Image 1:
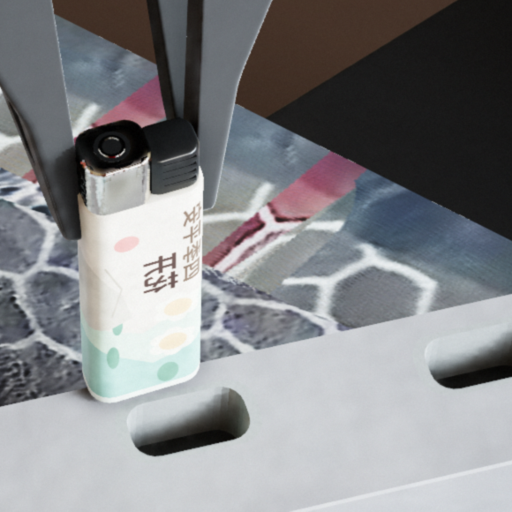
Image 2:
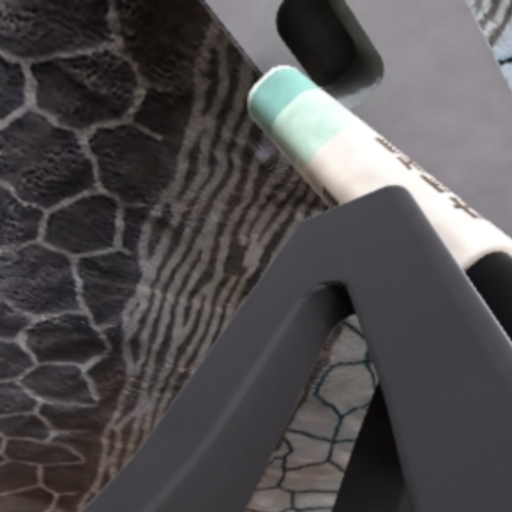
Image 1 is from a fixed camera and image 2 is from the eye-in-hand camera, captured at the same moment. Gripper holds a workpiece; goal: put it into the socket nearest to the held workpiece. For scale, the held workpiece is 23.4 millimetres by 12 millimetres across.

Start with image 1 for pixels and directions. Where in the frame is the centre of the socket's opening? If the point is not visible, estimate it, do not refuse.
(188, 421)
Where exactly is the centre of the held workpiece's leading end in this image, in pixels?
(141, 369)
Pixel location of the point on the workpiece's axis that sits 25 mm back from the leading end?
(140, 303)
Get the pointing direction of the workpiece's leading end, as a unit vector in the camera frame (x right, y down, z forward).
[0.01, 0.55, 0.83]
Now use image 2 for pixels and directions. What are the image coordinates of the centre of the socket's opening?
(332, 47)
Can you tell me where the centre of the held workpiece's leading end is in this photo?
(299, 122)
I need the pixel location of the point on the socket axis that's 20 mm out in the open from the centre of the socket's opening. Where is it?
(371, 76)
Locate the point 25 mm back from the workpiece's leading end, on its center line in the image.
(351, 173)
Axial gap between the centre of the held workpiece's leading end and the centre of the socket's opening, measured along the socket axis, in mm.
1.9 mm
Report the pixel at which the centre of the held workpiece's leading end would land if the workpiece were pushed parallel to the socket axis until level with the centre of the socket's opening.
(296, 119)
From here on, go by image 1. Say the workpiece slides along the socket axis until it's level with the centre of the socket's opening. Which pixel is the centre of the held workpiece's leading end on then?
(140, 374)
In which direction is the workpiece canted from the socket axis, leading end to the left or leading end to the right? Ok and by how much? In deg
1.9 degrees right
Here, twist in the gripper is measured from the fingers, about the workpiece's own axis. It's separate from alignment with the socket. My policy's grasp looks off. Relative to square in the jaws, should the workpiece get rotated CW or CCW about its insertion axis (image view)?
CW
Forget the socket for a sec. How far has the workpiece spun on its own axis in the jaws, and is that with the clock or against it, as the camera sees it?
3.0 degrees against the clock
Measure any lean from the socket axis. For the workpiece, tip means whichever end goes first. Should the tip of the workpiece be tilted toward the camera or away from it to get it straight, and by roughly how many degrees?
Toward the camera, 3.3°
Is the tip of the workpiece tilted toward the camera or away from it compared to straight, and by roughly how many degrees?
Away from the camera, 3.3°
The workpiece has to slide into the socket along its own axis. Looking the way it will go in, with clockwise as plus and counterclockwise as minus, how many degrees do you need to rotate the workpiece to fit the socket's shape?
+2.9°
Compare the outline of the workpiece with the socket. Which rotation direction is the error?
Counterclockwise
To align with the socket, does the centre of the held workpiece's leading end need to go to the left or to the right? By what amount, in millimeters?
10.2 mm right
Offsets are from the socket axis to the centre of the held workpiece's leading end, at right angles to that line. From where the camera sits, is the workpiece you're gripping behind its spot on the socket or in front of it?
Behind
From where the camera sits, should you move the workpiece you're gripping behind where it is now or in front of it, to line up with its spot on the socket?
In front
